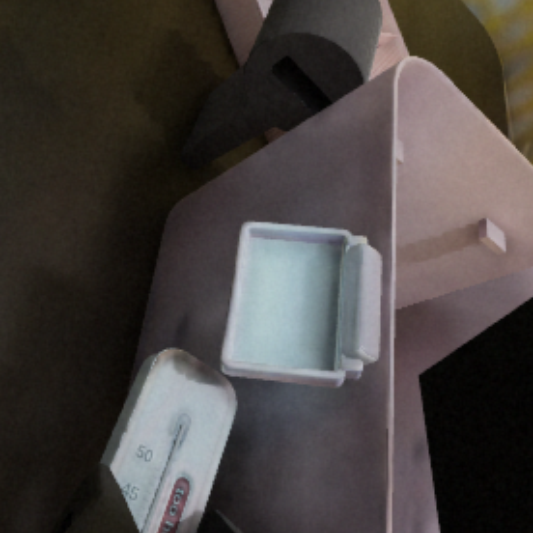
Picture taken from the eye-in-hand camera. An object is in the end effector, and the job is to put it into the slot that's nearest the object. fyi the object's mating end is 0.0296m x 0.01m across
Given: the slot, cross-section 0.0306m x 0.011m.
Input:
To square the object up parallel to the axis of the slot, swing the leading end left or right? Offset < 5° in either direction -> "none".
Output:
none

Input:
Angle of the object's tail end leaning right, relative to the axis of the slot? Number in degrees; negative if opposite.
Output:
-1.1

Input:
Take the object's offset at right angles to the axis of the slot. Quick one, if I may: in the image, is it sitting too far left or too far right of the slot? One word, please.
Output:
left

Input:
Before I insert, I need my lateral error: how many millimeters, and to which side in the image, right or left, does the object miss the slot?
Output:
3.3 mm, left

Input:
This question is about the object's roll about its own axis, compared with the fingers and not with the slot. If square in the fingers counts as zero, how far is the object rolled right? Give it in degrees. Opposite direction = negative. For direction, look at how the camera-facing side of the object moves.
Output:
+5.8

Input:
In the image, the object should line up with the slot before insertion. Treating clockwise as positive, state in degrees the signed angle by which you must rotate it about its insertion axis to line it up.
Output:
+4.9°

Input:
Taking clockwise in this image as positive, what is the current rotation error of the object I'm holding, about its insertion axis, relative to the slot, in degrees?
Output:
-4.9°

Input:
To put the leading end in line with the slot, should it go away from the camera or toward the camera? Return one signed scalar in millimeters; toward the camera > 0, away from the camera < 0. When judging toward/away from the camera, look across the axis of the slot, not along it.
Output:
-5.0

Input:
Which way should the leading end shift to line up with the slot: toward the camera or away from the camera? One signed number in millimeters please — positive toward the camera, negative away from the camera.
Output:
-5.0

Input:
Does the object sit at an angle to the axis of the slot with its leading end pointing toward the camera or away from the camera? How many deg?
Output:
Toward, 3.6°

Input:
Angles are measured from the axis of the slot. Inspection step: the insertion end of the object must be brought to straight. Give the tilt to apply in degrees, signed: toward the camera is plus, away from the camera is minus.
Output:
-3.6°
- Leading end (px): [196, 365]
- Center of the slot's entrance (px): [302, 87]
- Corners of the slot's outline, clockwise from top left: [268, 68], [287, 54], [336, 106], [316, 118]
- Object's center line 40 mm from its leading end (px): [146, 501]
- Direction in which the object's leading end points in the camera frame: [0.31, -0.78, 0.54]
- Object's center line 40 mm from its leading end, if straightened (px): [150, 499]
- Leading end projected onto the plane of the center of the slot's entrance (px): [298, 75]
